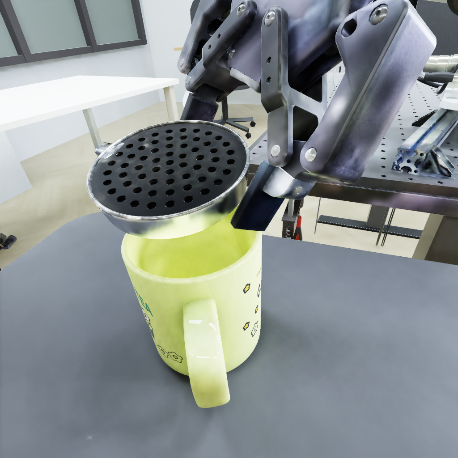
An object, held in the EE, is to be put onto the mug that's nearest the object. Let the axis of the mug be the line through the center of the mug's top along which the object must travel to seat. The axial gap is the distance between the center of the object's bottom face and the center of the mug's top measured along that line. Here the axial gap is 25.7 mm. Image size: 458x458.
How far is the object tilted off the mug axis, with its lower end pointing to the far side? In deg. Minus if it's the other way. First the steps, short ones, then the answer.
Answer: Lower end at x=176, y=185
10 mm back along its center line: x=172, y=171
If it were straight, that would be at x=173, y=169
The difference has a component of 1.4 px to the near side
At about 0.7 px/mm, that's 1.4 / 0.7 = 2.0 mm
Its top leans asin(2.0 / 10) = 12° that way, so its lower end points to the far side
Final answer: 12
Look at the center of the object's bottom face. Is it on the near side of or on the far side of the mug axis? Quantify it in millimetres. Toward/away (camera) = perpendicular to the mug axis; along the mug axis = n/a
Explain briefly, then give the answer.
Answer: Lower end at x=176, y=185, mug at x=192, y=231
Gap along the axis ≈ 25.7 mm
Pushed straight on, it lands at x=182, y=220
Its miss has a component of 11.9 px to the far side
Scale that way ≈ 0.88 px/mm
Offset = 11.9 / 0.88 = 13.5 mm
Final answer: 13.5 mm to the far side
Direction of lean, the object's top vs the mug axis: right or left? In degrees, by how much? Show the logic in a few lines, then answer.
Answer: Lower end at x=176, y=185
10 mm back along its center line: x=172, y=171
If it were straight, that would be at x=173, y=169
The difference has a component of 1.3 px left
At about 1.76 px/mm, that's 1.3 / 1.76 = 0.7 mm
Its top leans asin(0.7 / 10) = 4° that way, so its lower end points right
Final answer: 4 degrees left
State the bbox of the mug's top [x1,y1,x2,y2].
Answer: [120, 196, 261, 282]
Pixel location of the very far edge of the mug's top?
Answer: x=185, y=197
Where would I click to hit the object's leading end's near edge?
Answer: x=185, y=237
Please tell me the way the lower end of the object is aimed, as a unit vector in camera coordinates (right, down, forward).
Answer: [0.09, 0.67, 0.74]
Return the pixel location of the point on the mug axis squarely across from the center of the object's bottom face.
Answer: x=186, y=194
